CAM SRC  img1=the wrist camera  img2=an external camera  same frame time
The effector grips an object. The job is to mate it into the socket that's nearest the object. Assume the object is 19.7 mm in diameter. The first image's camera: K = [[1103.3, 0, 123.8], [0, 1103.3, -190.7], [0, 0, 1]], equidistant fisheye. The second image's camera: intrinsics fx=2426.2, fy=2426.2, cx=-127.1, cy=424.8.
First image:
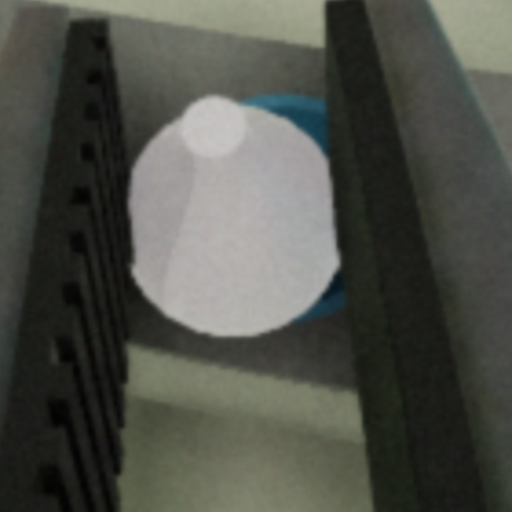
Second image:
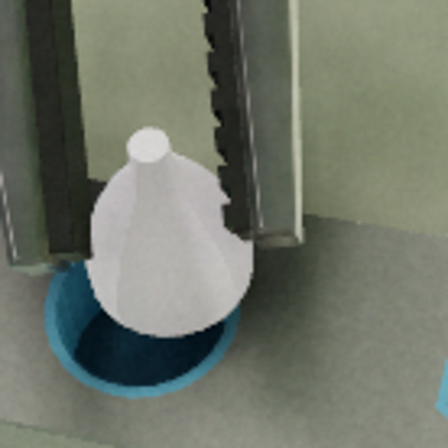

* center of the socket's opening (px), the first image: (279, 204)
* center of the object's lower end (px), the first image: (235, 234)
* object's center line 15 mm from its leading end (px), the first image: (224, 178)
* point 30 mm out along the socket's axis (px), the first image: (265, 43)
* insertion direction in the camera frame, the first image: [0.15, 0.68, 0.72]
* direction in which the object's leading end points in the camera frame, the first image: [0.15, 0.63, 0.76]
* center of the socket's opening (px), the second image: (141, 308)
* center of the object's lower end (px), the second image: (171, 267)
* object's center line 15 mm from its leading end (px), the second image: (158, 199)
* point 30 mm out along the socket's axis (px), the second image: (112, 187)
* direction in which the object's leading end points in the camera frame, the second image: [0.21, 0.46, 0.86]
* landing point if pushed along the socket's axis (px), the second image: (173, 277)
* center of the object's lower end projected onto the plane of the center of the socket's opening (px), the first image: (237, 244)
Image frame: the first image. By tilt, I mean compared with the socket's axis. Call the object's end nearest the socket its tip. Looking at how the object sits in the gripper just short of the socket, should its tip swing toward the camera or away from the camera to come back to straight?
Its tip should swing 4° toward the camera.
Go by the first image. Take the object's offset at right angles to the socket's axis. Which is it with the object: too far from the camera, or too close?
Too close to the camera, 3.5 mm.
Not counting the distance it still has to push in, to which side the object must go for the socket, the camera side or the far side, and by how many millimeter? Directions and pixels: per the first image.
To the far side, 3.5 mm.
